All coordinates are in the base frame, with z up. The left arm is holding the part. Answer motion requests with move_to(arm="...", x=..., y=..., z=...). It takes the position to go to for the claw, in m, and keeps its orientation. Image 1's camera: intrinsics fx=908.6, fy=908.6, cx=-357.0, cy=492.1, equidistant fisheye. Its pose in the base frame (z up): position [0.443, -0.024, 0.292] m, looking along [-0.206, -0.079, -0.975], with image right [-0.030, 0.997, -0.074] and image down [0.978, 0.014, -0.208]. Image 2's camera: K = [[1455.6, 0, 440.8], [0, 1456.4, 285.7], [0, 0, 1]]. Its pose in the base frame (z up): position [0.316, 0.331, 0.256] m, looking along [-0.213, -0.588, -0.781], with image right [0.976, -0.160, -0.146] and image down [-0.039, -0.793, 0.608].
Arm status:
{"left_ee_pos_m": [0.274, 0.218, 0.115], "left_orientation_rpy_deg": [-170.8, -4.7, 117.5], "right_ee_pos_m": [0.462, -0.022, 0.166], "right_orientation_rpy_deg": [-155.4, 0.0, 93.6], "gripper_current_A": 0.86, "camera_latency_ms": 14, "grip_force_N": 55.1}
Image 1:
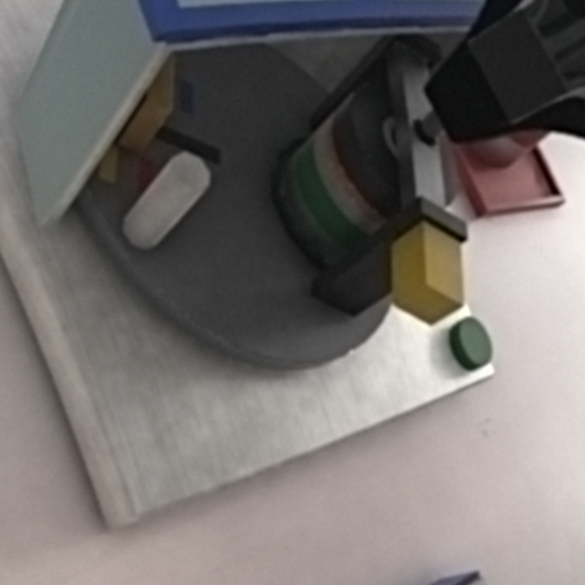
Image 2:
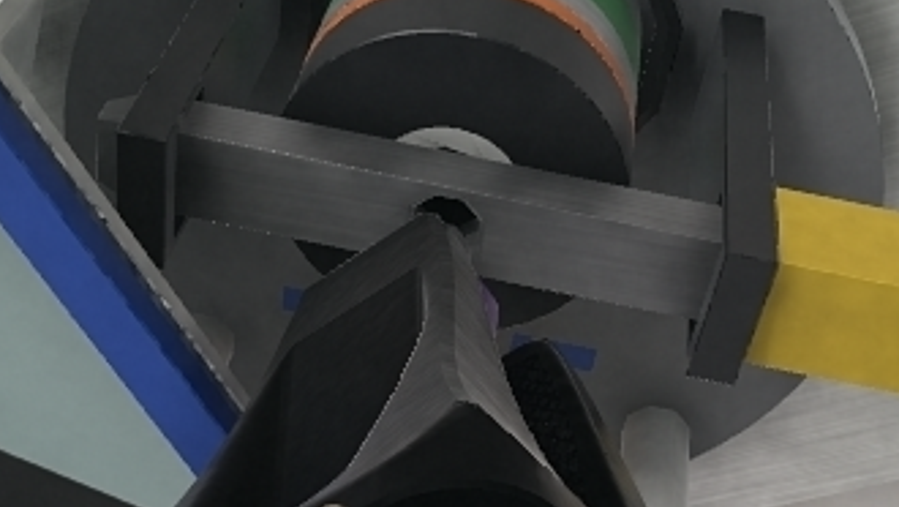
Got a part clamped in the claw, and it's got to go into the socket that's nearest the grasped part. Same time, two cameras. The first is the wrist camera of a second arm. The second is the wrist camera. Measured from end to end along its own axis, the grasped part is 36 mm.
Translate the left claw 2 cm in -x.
move_to(arm="left", x=0.254, y=0.218, z=0.115)
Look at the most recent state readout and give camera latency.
14 ms
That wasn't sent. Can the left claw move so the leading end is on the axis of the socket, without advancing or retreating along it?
move_to(arm="left", x=0.274, y=0.218, z=0.115)
